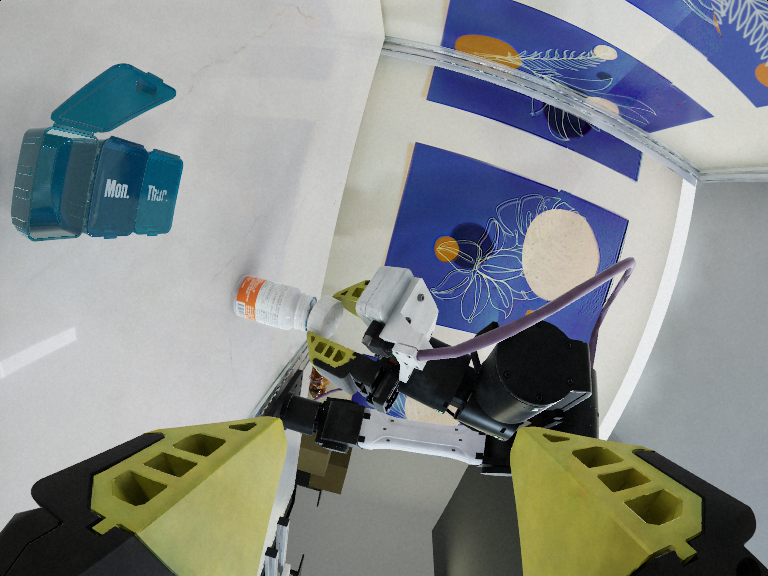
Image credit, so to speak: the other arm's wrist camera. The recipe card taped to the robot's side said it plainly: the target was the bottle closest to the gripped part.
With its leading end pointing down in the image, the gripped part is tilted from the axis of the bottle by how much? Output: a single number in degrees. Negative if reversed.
-11.4
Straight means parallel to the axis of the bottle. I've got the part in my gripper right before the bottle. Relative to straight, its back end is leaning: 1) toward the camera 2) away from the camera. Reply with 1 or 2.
1
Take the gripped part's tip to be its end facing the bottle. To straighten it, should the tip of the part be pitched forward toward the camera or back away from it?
The tip should be pitched forward toward the camera.
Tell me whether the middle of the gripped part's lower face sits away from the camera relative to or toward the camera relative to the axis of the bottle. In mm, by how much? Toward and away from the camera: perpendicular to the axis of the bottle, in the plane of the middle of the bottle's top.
Unclear from this view: somewhere between 11.0 mm toward and 10.0 mm away. A closer look or another angle would help.
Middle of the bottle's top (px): (311, 314)
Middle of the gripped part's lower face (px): (319, 314)
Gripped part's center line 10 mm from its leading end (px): (327, 319)
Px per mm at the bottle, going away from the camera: 0.2
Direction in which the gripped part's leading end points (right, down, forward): [-0.88, -0.39, 0.28]
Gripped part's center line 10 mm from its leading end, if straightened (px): (329, 317)
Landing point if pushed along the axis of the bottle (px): (311, 312)
